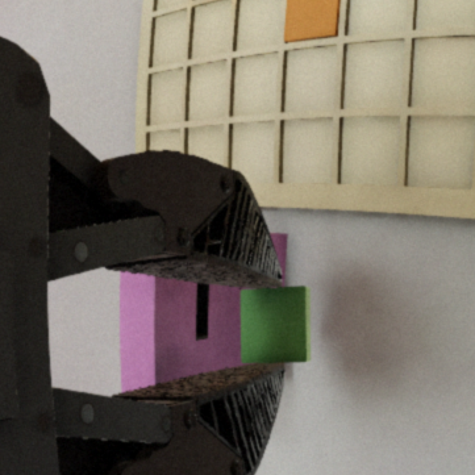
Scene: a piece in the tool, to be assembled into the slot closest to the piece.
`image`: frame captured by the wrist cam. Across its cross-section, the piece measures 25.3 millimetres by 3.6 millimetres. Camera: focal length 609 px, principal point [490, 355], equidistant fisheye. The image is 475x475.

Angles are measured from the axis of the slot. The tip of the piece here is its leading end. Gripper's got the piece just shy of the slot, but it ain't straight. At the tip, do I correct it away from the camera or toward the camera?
Away
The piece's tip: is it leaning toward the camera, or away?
toward
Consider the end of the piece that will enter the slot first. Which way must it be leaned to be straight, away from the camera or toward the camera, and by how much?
Away from the camera, 10°
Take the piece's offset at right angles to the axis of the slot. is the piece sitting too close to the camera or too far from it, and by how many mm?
too far from the camera, 5.1 mm
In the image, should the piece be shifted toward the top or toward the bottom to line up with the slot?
Toward the top
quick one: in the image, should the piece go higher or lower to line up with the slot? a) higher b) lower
a
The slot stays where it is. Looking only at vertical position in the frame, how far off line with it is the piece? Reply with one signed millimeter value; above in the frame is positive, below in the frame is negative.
-7.5 mm
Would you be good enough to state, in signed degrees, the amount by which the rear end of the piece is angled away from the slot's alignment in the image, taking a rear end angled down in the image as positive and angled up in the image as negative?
-10°
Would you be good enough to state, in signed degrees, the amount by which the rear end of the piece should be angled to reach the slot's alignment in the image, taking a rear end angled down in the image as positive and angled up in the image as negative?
+10°
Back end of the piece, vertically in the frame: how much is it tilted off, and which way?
10°, up
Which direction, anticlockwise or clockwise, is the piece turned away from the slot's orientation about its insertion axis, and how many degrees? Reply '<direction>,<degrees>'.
clockwise,8
